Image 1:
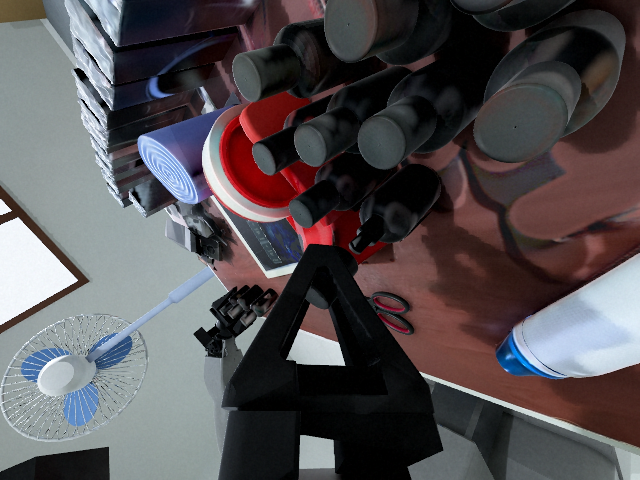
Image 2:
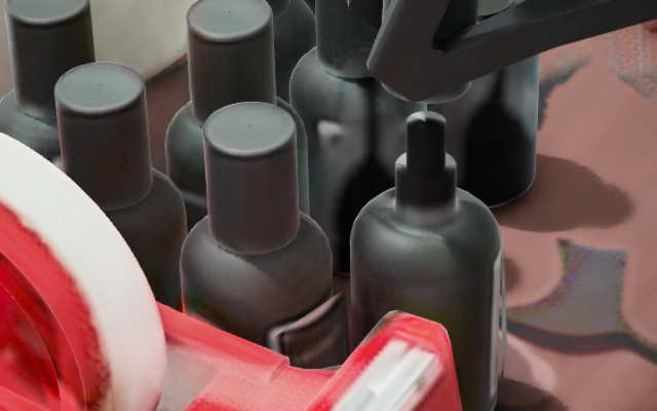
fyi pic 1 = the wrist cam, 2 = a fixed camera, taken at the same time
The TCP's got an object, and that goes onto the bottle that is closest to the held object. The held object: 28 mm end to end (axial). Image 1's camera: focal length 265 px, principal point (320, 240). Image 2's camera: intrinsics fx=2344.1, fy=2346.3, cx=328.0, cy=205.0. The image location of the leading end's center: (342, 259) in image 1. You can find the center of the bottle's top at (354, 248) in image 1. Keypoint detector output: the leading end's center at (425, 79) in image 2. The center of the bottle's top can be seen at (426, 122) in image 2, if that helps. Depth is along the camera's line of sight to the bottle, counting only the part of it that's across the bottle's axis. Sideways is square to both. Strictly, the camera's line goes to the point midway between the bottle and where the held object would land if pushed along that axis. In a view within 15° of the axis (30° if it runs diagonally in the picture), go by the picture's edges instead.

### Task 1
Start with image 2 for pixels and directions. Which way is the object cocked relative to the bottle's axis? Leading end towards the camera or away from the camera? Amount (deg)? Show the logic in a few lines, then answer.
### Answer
If it were straight, the object would be seen about 57° from end-on
It's seen about 58° from end-on
Its rear end leans 58 - 57 = 1° away from the camera, so its leading end points towards the camera
Answer: towards, 1°
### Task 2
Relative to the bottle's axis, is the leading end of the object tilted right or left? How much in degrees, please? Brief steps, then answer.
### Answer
Leading end at (425, 79)
10 mm back along its center line: (428, 41)
If it were straight, that would be at (425, 41)
The difference has a component of 2.8 px right
At about 4.54 px/mm, that's 2.8 / 4.54 = 0.6 mm
Its rear end leans asin(0.6 / 10) = 3° that way, so its leading end points left
Answer: left, 3°
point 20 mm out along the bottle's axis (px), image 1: (334, 269)
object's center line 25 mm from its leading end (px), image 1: (316, 290)
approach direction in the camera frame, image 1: [0.64, -0.56, 0.53]
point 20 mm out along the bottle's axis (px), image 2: (426, 46)
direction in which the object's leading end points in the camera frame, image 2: [-0.04, 0.82, 0.57]
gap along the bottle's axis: 11.6 mm
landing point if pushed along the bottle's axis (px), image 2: (424, 122)
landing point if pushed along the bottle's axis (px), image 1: (354, 248)
